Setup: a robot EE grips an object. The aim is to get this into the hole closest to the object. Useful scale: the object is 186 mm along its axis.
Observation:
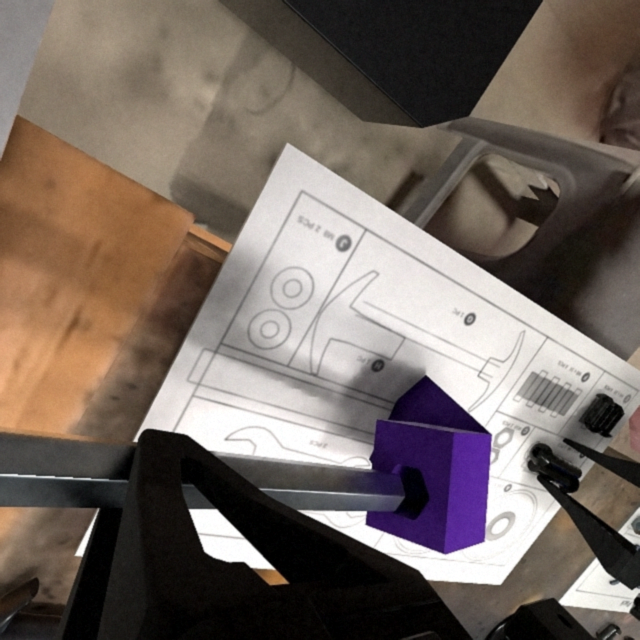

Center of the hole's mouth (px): (405, 491)
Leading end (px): (389, 490)
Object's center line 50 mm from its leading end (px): (315, 486)
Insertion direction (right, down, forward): [0.68, 0.20, 0.71]
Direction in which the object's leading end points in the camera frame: [0.67, 0.29, 0.68]
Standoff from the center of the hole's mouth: 4 mm
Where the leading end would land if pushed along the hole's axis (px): (393, 490)
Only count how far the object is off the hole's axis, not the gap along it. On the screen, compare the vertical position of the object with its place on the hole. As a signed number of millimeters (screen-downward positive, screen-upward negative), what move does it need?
+1 mm
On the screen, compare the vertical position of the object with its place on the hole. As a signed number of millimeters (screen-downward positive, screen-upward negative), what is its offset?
-1 mm
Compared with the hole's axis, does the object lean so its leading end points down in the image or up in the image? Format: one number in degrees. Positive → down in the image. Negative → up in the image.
5
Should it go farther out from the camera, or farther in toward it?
Farther in toward the camera, 7 mm.
